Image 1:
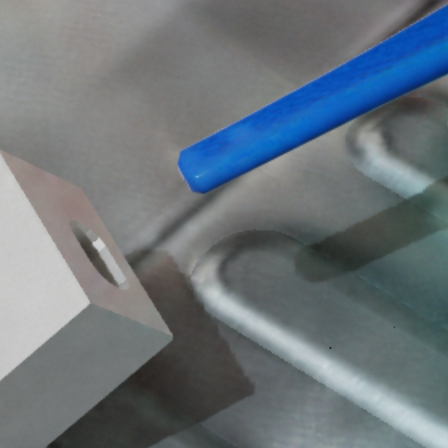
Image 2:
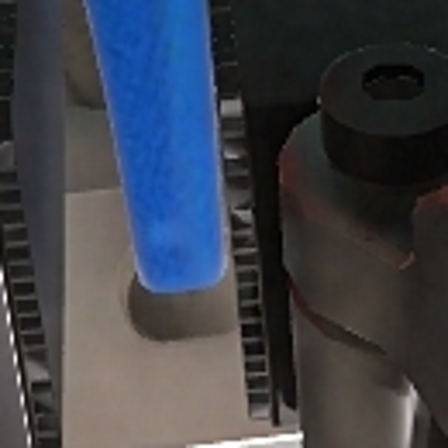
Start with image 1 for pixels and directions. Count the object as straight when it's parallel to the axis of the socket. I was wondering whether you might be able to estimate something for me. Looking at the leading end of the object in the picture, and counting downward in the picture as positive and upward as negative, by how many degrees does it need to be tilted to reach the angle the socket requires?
+13°
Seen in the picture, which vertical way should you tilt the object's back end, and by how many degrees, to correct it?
Up, 13°
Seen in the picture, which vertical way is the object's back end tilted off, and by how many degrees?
Down, 13°
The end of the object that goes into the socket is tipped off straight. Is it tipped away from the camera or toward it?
toward
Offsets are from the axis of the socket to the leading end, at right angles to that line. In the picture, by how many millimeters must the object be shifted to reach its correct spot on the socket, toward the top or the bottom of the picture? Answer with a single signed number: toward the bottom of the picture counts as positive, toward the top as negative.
+0.6 mm
